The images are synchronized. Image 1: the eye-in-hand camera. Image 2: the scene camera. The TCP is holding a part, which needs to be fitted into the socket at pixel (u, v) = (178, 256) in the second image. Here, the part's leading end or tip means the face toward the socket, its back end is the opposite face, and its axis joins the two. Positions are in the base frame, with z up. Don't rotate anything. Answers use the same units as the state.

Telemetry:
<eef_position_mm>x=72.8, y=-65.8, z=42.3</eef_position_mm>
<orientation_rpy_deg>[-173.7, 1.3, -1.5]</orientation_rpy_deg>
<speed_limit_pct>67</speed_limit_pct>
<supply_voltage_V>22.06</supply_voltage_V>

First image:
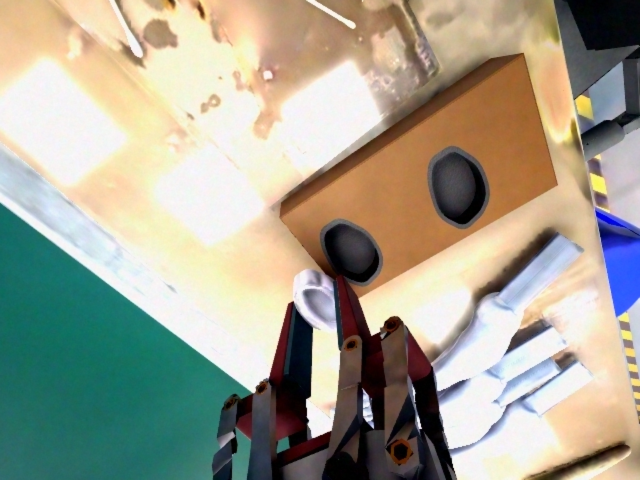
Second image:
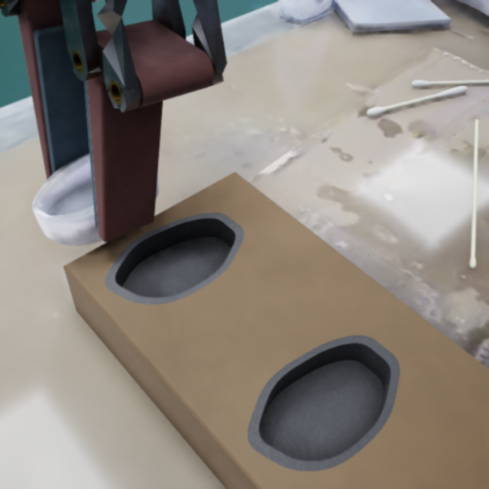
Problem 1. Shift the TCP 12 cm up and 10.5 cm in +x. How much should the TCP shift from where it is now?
x=105.0, y=0.0, z=120.0
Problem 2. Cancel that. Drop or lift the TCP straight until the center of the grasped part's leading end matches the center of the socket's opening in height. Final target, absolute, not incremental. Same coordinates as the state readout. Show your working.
Now at x=72.8, y=-65.8, z=42.3
Move by x=0.0, y=0.0, z=-5.9
x: 72.8 + 0.0 = 72.8
y: -65.8 + 0.0 = -65.8
z: 42.3 - 5.9 = 36.4
Answer: x=72.8, y=-65.8, z=36.4
